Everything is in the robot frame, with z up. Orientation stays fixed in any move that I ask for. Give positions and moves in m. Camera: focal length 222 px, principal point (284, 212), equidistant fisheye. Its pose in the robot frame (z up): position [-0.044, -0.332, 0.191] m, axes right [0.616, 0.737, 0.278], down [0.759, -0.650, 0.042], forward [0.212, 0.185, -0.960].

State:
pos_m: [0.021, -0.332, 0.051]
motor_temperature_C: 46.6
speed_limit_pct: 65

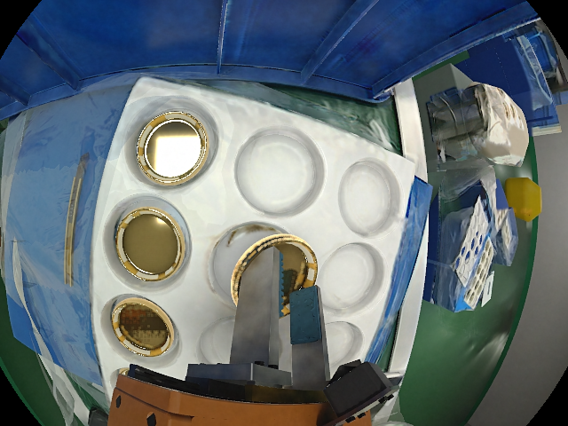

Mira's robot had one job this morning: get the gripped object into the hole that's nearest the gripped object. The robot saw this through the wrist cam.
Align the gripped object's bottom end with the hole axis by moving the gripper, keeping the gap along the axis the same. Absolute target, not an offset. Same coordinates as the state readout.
[0.021, -0.339, 0.051]

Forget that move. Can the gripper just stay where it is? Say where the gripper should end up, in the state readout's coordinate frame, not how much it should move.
[0.021, -0.332, 0.051]

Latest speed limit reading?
65%
